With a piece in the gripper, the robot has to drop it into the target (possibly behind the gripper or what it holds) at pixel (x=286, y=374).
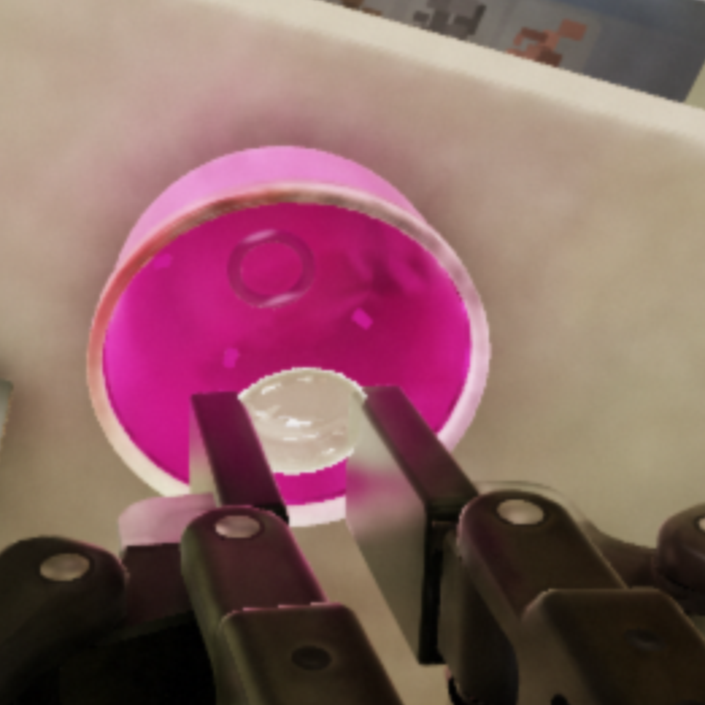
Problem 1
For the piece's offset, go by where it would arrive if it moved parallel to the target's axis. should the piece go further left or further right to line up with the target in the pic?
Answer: further left
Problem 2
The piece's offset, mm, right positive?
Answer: 0.6 mm
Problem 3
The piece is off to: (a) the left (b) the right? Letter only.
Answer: b
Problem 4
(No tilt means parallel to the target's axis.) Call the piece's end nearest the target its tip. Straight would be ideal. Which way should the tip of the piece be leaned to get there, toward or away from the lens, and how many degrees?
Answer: Away from the lens, 18°
